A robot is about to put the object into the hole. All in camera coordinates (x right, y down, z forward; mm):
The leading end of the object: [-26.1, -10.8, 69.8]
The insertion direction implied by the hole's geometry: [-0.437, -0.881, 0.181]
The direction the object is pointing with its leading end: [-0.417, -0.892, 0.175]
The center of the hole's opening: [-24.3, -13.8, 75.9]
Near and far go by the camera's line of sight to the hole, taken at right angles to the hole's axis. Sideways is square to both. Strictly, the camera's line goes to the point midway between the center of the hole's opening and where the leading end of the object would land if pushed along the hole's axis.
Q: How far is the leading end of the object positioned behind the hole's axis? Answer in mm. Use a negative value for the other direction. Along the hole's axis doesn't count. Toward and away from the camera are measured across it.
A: -5
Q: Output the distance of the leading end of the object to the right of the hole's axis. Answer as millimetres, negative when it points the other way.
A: -4
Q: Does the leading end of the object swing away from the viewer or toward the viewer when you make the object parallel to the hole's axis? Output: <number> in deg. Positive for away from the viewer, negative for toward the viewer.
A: 0.6
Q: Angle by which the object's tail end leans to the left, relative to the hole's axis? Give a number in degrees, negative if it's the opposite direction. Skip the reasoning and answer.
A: 1.2
